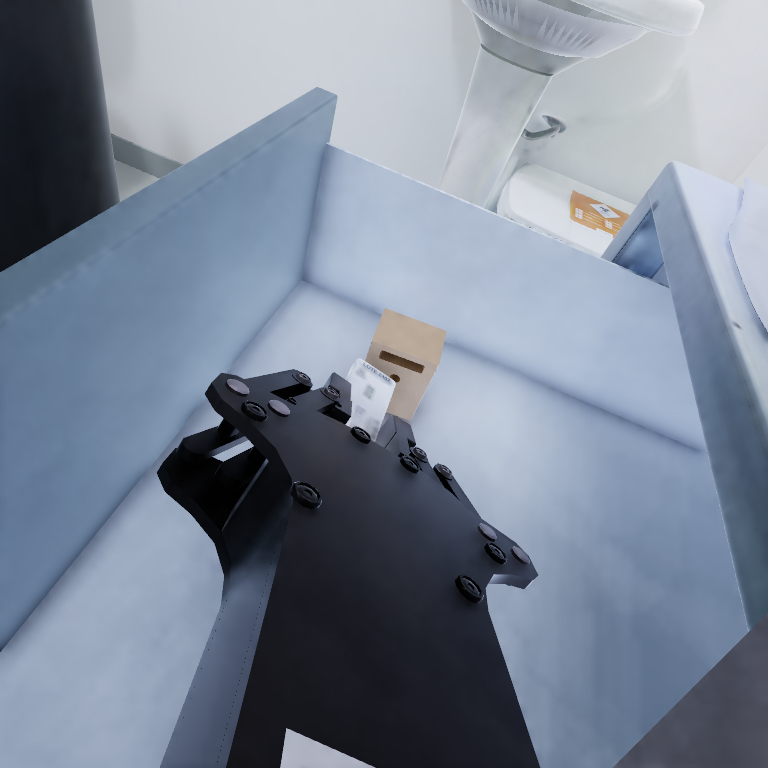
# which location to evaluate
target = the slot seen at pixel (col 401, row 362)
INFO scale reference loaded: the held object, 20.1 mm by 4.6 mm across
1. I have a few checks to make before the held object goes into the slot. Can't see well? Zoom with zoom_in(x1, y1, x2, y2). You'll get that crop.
zoom_in(310, 270, 470, 430)
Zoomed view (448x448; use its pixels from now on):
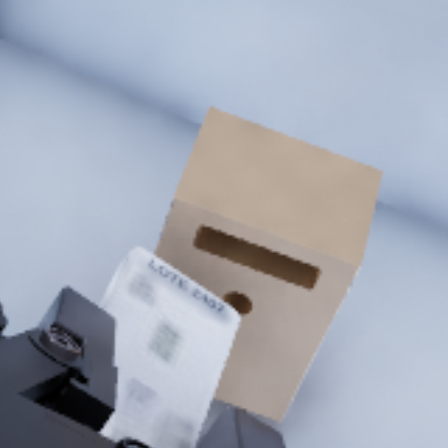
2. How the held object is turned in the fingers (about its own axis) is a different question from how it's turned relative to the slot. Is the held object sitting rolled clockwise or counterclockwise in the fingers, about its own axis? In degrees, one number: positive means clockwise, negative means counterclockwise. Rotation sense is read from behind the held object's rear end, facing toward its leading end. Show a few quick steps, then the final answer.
Across its leading end, its midline runs from (129, 251) to (235, 322)
Square in the fingers, that would run from (130, 249) to (234, 323)
So it's rolled about 2° counterclockwise
Answer: -2
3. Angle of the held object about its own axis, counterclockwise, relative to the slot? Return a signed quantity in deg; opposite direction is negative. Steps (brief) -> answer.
Across its leading end, its midline runs from (129, 251) to (235, 322)
Matched to the slot, that would run from (122, 262) to (243, 310)
So it's rolled about 15° clockwise
Answer: -15
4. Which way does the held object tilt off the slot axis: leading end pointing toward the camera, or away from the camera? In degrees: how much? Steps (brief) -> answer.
Leading end at (183, 286)
30 mm back along its center line: (128, 413)
If it were straight, that would be at (130, 430)
The difference has a component of 14.5 px toward the camera
At about 4.58 px/mm, that's 14.5 / 4.58 = 3.2 mm
Its rear end leans asin(3.2 / 30) = 6° that way, so its leading end points away from the camera
Answer: 6 deg away
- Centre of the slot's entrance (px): (256, 257)
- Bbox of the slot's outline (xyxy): [191, 223, 322, 291]
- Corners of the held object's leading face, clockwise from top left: (136, 241), (244, 313), (228, 330), (121, 260)
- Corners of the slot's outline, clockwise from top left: (199, 223), (322, 269), (312, 291), (191, 246)
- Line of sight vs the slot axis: 43 deg
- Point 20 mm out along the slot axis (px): (229, 344)
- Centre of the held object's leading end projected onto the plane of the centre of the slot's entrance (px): (199, 240)
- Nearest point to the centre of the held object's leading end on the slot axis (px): (242, 304)
